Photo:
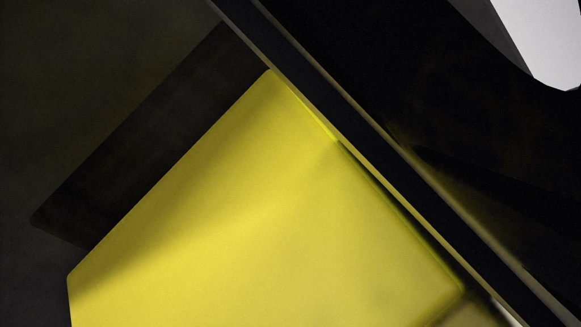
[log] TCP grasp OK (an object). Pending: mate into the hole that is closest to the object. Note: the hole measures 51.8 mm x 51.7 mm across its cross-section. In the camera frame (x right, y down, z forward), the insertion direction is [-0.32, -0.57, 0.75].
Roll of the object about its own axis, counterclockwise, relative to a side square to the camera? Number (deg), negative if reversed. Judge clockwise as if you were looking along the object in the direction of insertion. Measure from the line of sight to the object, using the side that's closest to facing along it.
21

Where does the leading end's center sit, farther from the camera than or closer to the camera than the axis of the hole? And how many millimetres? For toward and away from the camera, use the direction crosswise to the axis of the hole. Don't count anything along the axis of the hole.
8.4 mm farther

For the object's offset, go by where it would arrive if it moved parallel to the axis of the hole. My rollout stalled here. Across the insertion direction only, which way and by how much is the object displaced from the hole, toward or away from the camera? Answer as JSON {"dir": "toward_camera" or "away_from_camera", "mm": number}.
{"dir": "away_from_camera", "mm": 8.4}

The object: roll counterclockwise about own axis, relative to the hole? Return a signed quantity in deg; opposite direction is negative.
-1

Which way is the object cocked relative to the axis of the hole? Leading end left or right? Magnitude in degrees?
4° left

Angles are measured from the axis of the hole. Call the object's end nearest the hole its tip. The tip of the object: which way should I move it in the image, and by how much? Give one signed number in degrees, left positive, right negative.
-4°
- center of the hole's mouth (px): (239, 190)
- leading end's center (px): (257, 233)
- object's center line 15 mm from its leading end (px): (287, 289)
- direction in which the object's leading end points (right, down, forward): [-0.38, -0.54, 0.75]
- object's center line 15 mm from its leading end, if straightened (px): (281, 292)
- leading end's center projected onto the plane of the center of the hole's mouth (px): (251, 220)
